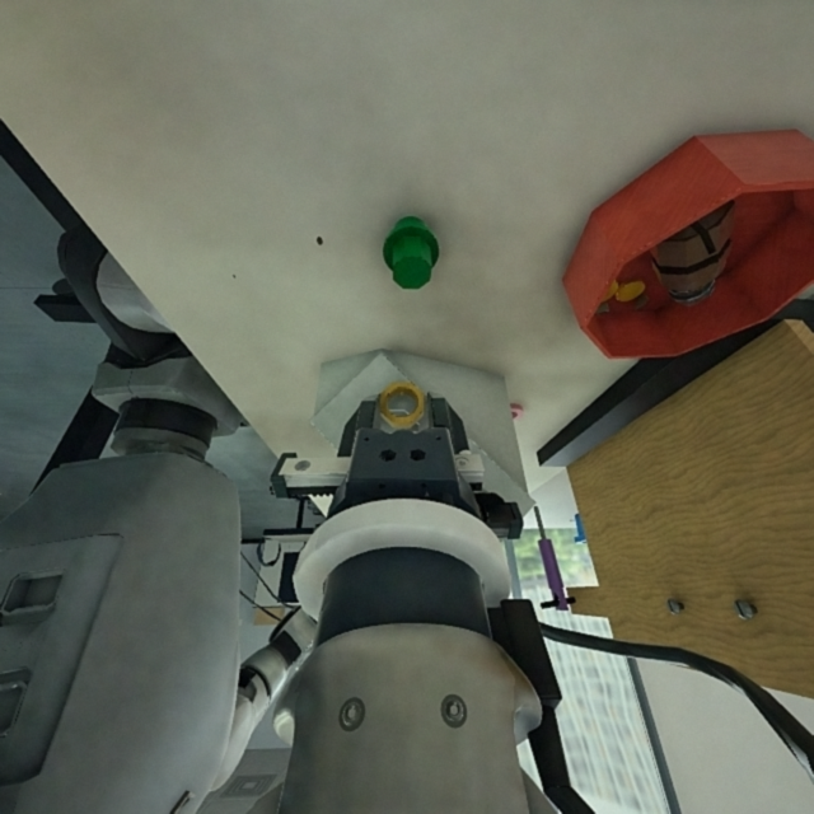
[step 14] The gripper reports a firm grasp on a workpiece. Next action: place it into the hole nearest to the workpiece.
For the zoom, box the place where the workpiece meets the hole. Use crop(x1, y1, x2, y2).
crop(320, 330, 500, 510)
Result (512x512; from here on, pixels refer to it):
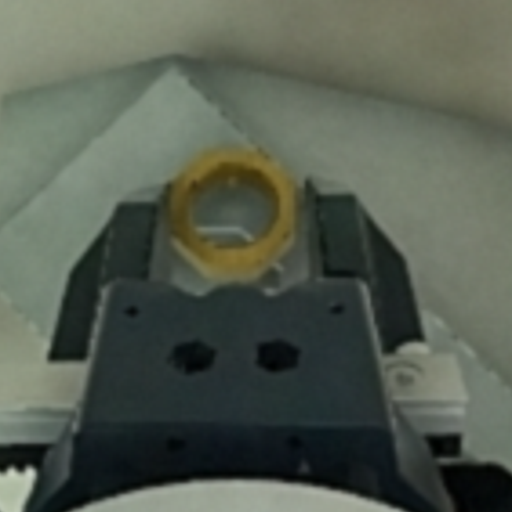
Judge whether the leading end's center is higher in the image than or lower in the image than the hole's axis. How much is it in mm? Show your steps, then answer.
Leading end at (233, 222), hole at (210, 299)
Gap along the axis ≈ 4.7 mm
Pushed straight in, it lands at (232, 225)
Its miss has a component of 73.3 px up in the image
Scale that way ≈ 4.33 px/mm
Offset = 73.3 / 4.33 = 16.9 mm
Answer: 16.9 mm higher
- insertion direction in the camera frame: [-0.02, 0.15, 0.99]
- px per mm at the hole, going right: 4.4
